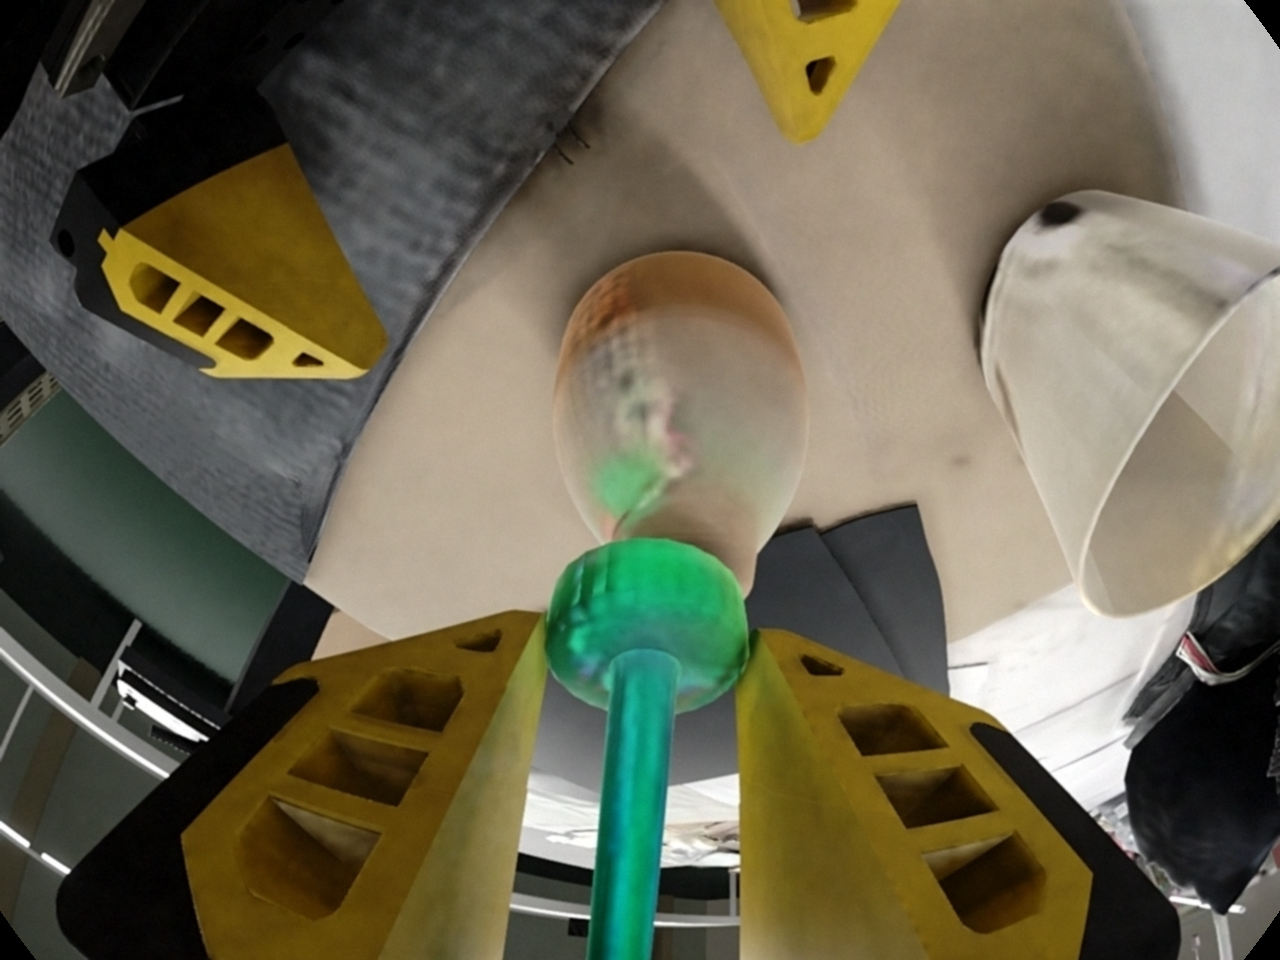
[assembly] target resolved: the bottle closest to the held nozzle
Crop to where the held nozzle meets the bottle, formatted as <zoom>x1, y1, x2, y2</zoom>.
<zoom>450, 320, 1090, 960</zoom>
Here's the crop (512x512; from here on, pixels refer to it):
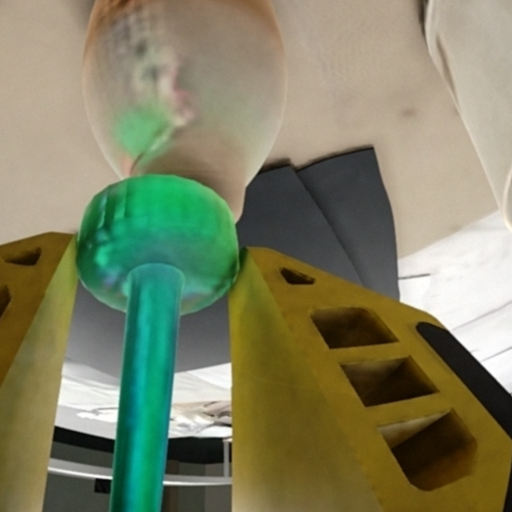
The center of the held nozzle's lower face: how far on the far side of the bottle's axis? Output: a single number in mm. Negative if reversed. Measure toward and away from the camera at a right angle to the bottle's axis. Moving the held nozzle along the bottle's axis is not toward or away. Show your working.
Leading end at (158, 230), bottle at (188, 211)
Gap along the axis ≈ 6.9 mm
Pushed straight on, it lands at (159, 204)
Its miss has a component of 6.0 px toward the camera
Scale that way ≈ 2.81 px/mm
Offset = 6.0 / 2.81 = 2.1 mm
Answer: -2.1
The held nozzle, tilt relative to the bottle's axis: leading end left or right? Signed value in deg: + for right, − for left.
-1
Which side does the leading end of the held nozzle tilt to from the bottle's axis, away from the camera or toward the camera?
Away
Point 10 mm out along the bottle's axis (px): (189, 249)
